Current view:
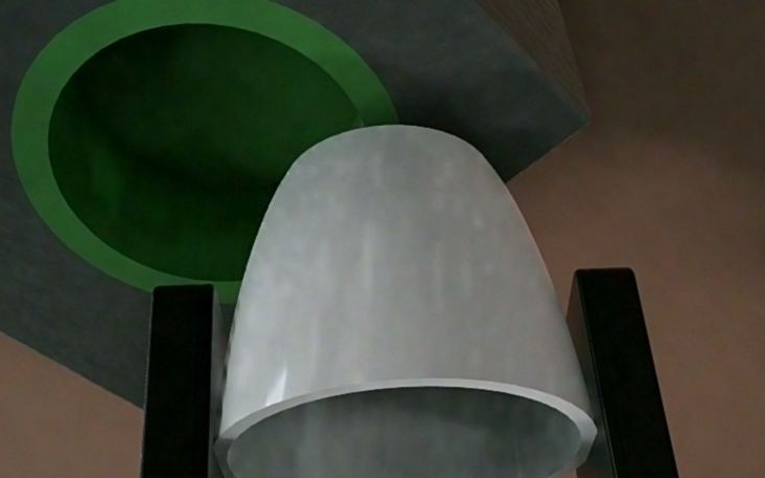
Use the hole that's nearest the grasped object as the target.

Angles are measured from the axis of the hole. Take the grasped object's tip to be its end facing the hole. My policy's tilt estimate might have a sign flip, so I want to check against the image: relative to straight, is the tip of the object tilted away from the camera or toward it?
The tip is tilted toward the camera.
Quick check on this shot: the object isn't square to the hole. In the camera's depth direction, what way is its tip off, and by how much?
Toward the camera, 17°
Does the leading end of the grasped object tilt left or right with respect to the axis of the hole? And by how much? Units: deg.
left, 2 degrees
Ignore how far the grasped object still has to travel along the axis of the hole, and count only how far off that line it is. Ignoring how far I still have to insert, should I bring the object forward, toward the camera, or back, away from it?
I should bring it back.
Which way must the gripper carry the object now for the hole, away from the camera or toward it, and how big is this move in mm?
Away from the camera, 3 mm.
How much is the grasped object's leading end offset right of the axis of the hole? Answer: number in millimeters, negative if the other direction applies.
23
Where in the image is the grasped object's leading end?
[388, 189]
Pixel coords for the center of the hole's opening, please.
[212, 165]
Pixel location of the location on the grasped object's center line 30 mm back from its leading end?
[401, 407]
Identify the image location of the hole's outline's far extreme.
[217, 281]
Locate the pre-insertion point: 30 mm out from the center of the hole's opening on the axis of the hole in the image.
[194, 329]
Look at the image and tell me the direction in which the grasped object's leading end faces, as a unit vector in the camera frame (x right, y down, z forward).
[-0.06, -0.89, 0.45]
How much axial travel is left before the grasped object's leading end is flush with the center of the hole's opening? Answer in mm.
8 mm
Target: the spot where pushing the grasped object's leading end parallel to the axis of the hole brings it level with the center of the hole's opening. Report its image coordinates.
[386, 153]
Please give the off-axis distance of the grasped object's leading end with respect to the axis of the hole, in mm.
23 mm
